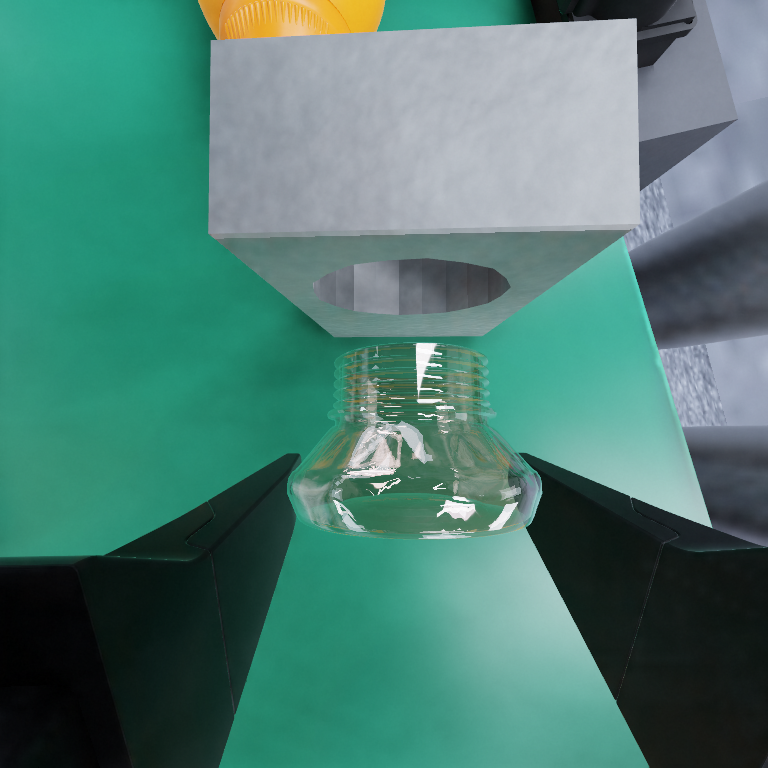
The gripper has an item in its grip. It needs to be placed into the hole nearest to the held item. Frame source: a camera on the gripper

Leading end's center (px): (410, 363)
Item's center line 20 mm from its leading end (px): (411, 432)
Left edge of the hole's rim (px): (314, 295)
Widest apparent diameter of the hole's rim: 196 px
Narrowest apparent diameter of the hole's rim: 56 px
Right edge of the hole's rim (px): (507, 292)
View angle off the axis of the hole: 75 degrees
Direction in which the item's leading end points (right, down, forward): [0.00, -0.98, 0.20]
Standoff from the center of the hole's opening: 20 mm
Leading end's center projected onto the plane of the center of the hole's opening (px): (410, 294)

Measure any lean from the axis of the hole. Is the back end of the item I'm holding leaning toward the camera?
Yes.

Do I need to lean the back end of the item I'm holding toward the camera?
No.

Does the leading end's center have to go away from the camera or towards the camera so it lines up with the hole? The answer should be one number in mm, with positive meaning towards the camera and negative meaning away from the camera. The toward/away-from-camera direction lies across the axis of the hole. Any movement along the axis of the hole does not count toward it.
0
